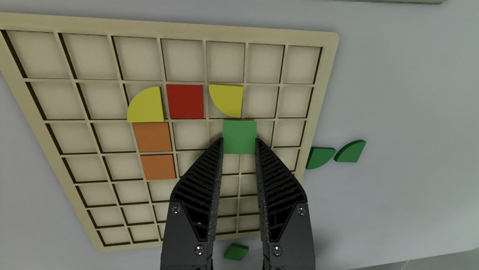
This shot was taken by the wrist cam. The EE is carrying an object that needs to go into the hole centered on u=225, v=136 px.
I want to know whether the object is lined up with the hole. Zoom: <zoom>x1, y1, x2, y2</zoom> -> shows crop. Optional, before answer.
<zoom>190, 80, 290, 180</zoom>
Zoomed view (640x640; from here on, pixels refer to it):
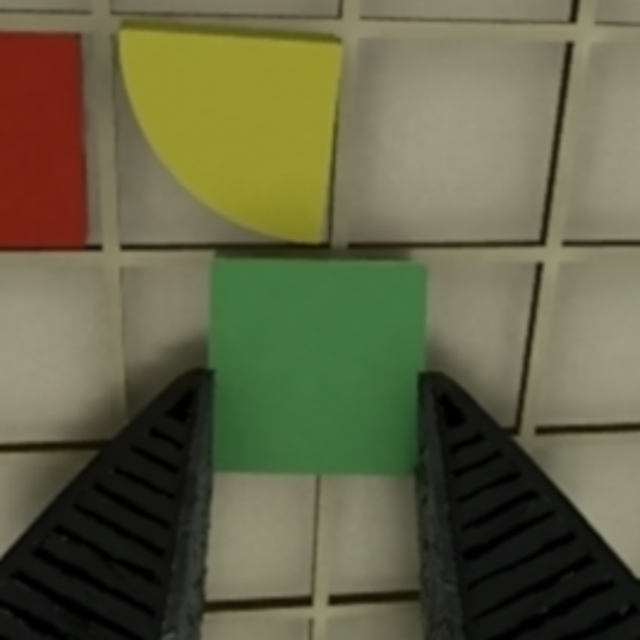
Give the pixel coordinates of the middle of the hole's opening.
x=226, y=359
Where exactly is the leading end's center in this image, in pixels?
x=316, y=363
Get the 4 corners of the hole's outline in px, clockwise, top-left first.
x=119, y=264, x=331, y=263, x=322, y=444, x=126, y=449
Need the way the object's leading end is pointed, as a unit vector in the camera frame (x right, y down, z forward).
[0.00, -0.14, 0.99]
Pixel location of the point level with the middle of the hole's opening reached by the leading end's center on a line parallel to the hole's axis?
x=304, y=323
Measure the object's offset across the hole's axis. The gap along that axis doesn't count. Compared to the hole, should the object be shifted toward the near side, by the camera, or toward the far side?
Toward the far side, 2.9 mm.
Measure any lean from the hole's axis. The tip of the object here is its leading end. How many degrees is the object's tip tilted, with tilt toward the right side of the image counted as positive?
4°
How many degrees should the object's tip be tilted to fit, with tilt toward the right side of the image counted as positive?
-4°
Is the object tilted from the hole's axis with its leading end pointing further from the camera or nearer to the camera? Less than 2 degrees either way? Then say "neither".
further
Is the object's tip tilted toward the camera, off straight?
No.
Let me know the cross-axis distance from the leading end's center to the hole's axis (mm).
12.0 mm
